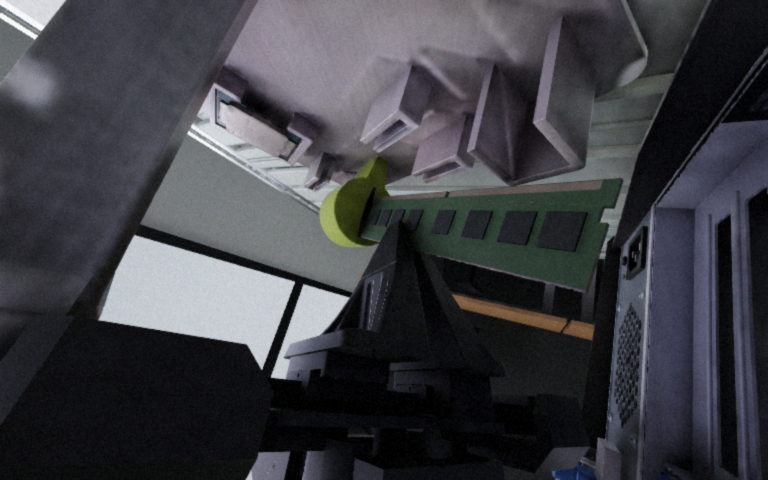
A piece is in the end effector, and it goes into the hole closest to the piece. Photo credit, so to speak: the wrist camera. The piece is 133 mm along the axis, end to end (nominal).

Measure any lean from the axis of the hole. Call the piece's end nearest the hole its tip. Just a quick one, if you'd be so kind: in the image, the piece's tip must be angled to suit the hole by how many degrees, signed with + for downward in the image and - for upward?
+7.6°

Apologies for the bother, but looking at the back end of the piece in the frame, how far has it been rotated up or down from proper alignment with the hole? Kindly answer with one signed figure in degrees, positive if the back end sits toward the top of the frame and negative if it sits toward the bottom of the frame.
-7.6°

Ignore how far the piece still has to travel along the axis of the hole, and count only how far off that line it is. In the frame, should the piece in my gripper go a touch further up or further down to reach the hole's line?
up

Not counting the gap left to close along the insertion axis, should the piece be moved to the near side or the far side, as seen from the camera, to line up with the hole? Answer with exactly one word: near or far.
far

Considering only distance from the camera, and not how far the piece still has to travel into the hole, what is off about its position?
It is too close to the camera

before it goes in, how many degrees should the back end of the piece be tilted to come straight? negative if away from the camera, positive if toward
-5.8°

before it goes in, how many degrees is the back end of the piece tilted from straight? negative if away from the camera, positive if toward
+5.8°
